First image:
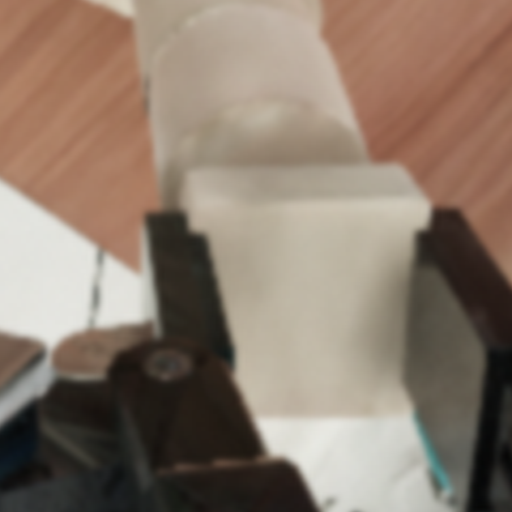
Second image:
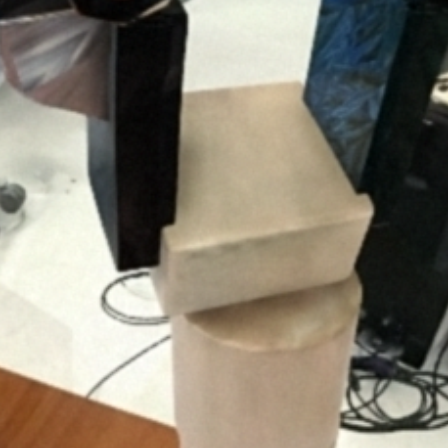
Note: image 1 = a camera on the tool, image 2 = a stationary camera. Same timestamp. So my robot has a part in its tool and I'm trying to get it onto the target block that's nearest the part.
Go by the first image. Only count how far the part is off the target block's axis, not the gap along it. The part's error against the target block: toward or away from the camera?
Away
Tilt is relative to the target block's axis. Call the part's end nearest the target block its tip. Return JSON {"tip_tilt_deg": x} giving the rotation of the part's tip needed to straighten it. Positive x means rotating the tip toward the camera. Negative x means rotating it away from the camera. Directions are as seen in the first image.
{"tip_tilt_deg": 12}
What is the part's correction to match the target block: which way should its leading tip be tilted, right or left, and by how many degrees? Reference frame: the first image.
Right, 3 degrees
